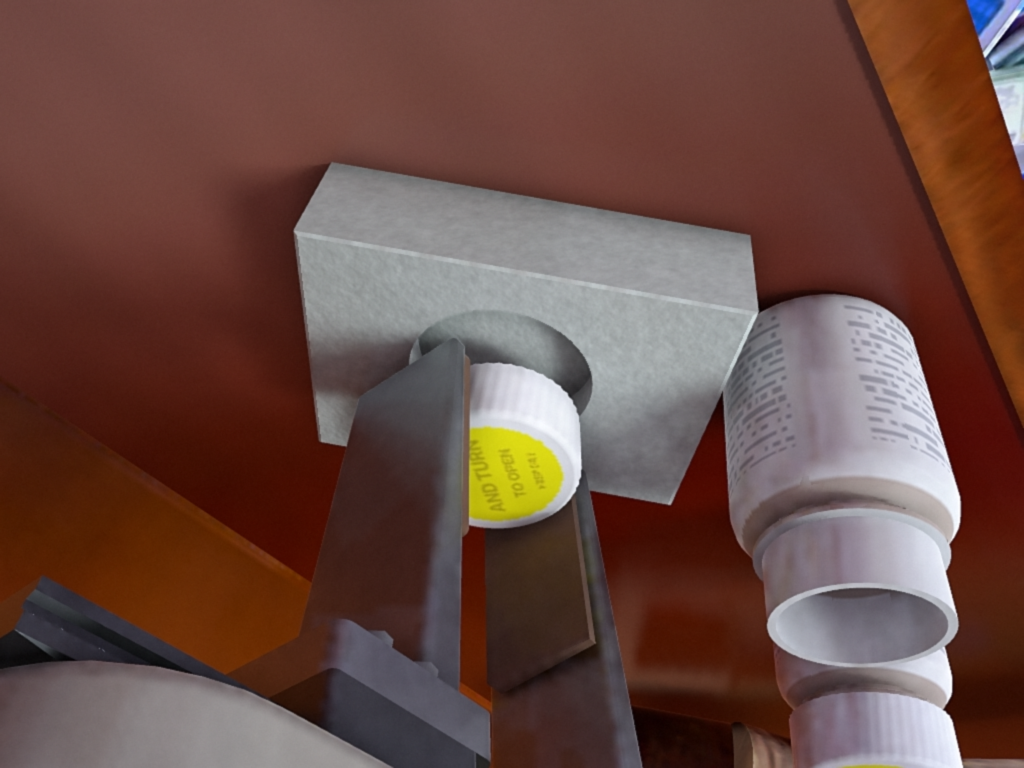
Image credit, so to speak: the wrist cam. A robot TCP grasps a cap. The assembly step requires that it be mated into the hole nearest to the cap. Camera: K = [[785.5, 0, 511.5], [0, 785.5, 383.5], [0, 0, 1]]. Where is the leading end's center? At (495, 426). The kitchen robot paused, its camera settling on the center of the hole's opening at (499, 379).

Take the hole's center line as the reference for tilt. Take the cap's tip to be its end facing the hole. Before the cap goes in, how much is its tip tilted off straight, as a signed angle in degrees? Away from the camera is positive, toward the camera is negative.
+5°
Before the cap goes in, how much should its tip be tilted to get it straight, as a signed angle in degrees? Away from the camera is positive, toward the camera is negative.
-5°
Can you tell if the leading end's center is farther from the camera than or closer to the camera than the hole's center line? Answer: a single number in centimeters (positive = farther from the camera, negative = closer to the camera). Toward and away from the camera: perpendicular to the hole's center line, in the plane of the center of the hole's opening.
+1.17
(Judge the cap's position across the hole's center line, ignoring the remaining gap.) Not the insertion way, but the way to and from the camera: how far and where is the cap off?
11.7 mm too far from the camera
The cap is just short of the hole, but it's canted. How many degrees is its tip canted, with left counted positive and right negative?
+5°
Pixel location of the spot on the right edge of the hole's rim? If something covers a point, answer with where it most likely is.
(590, 398)
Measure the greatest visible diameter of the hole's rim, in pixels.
186 px
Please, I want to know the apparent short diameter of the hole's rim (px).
126 px
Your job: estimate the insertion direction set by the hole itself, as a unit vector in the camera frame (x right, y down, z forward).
[0.14, -0.72, 0.68]
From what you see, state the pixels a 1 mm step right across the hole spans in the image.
4.6
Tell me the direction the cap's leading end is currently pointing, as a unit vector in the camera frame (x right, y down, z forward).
[0.04, -0.67, 0.74]
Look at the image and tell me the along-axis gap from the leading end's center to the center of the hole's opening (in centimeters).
0.32 cm
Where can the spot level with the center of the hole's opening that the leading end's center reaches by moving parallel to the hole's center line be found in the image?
(498, 415)
